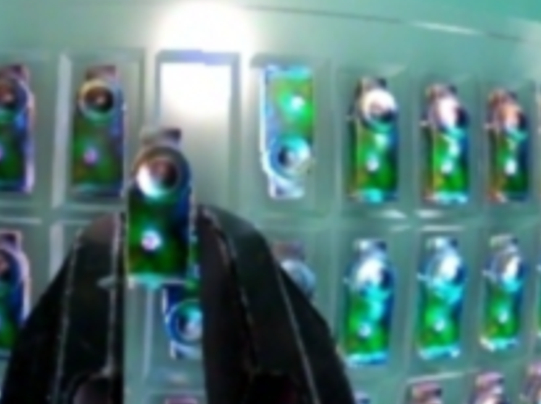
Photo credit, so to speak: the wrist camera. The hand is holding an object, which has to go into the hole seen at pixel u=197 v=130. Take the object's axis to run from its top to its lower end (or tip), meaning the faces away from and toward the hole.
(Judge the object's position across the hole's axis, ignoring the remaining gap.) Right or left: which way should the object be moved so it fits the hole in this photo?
right

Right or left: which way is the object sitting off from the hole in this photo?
left

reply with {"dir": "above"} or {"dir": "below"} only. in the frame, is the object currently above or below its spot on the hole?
{"dir": "below"}

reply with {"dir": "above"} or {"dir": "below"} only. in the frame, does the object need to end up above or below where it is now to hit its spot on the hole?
{"dir": "above"}

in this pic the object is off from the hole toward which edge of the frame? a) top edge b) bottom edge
b
